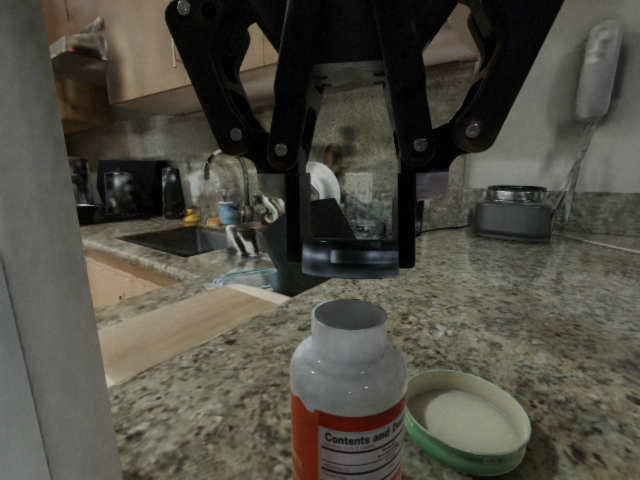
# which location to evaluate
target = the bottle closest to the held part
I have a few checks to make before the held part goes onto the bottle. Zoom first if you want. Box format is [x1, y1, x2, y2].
[270, 230, 420, 380]
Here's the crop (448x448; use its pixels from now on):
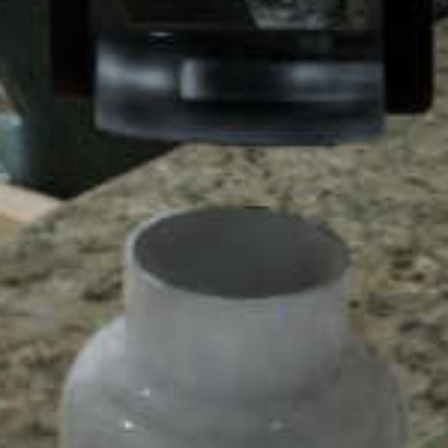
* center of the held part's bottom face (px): (239, 128)
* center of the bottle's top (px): (236, 248)
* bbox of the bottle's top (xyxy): [123, 204, 351, 303]
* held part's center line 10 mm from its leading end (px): (240, 57)
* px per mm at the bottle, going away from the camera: 3.1
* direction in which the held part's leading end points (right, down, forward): [-0.02, 1.00, 0.01]
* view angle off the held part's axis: 84°
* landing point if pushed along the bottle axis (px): (236, 237)
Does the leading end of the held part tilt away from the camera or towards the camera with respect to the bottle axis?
towards
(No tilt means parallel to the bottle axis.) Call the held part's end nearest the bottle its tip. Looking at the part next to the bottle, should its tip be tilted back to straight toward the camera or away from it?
Its tip should be tilted back away from the camera.
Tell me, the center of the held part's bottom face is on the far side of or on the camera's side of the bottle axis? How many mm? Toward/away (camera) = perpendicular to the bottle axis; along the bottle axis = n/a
far side, 3.6 mm
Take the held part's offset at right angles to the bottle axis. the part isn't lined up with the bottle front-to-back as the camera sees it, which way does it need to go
forward, toward the camera
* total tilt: 12°
